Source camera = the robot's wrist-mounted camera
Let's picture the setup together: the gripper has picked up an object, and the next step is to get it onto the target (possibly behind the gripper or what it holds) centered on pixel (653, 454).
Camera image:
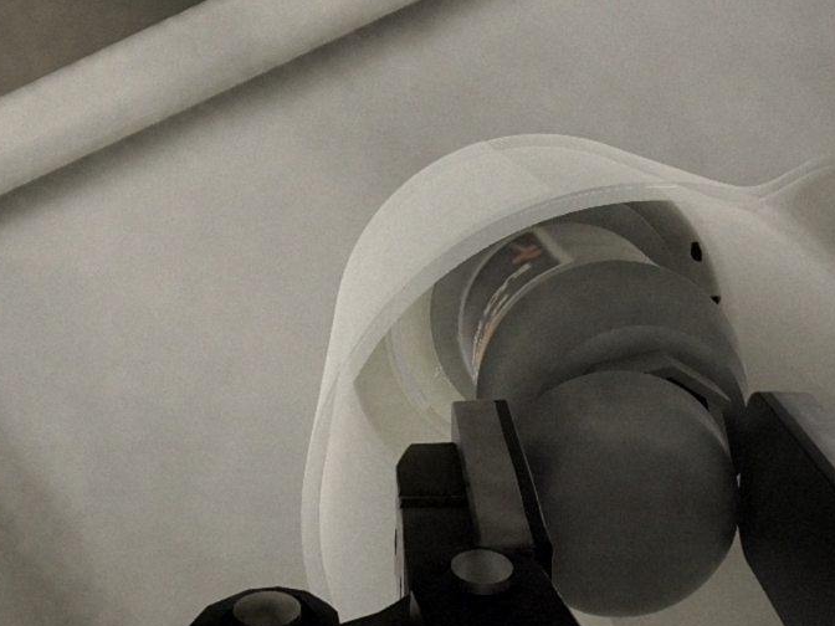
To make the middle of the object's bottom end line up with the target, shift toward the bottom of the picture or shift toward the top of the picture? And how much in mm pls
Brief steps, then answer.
Leading end at (611, 483), target at (653, 454)
Gap along the axis ≈ 6.5 mm
Pushed straight on, it lands at (600, 463)
Its miss has a component of 7.7 px toward the bottom of the picture
Scale that way ≈ 7.38 px/mm
Offset = 7.7 / 7.38 = 1.0 mm
So: Up, 1.0 mm
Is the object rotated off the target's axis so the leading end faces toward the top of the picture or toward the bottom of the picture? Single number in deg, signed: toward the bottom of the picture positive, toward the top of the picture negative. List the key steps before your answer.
Leading end at (611, 483)
10 mm back along its center line: (629, 522)
If it were straight, that would be at (631, 518)
The difference has a component of 4.0 px toward the bottom of the picture
At about 8.07 px/mm, that's 4.0 / 8.07 = 0.5 mm
Its rear end leans asin(0.5 / 10) = 3° that way, so its leading end points toward the top of the picture
So: -3
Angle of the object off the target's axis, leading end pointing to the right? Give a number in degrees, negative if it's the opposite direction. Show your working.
Leading end at (611, 483)
10 mm back along its center line: (629, 522)
If it were straight, that would be at (631, 518)
The difference has a component of 1.4 px to the left
At about 8.44 px/mm, that's 1.4 / 8.44 = 0.2 mm
Its rear end leans asin(0.2 / 10) = 1° that way, so its leading end points to the right
So: 1
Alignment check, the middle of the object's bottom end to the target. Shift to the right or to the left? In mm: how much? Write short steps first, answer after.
Leading end at (611, 483), target at (653, 454)
Gap along the axis ≈ 6.5 mm
Pushed straight on, it lands at (600, 463)
Its miss has a component of 53.6 px to the left
Scale that way ≈ 7.66 px/mm
Offset = 53.6 / 7.66 = 7.0 mm
So: Right, 7.0 mm
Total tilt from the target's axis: 3 deg
